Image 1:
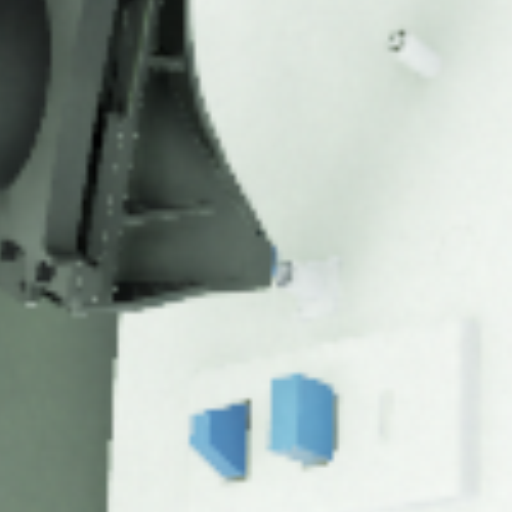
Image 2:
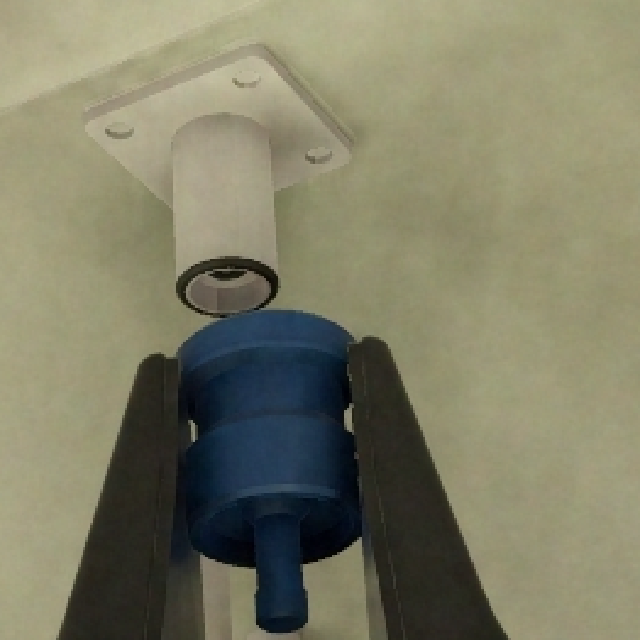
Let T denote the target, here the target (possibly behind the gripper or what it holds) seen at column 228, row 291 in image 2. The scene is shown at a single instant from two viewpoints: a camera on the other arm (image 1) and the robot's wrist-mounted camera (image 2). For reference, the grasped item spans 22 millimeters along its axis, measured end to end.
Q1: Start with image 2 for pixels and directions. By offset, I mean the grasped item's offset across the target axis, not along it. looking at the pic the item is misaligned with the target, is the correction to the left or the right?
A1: to the left
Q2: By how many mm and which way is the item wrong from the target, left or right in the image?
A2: 2.8 mm right
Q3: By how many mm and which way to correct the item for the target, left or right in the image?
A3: 2.8 mm left
